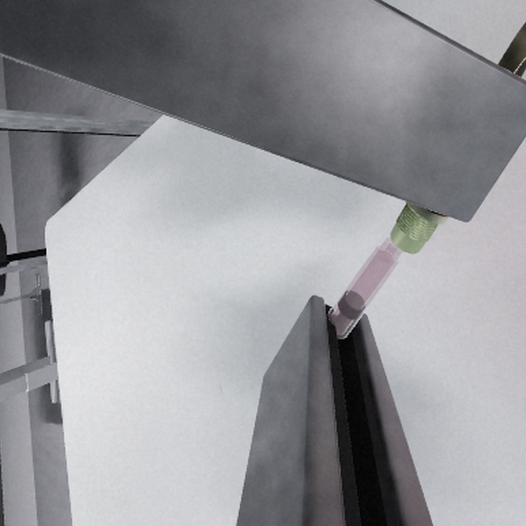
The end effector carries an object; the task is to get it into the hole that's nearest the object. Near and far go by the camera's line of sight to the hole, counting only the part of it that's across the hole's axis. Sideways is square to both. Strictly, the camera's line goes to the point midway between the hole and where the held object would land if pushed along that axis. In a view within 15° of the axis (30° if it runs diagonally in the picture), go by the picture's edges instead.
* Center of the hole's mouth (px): (404, 242)
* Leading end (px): (394, 244)
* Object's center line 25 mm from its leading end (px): (344, 314)
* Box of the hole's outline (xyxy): [391, 232, 417, 253]
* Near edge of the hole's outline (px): (400, 249)
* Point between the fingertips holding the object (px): (316, 346)
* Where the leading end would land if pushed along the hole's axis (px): (399, 236)
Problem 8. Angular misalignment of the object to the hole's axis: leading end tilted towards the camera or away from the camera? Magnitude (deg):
Away, 3.6°
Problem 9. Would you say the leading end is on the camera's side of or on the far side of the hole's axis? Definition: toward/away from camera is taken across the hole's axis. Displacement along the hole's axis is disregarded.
Far side
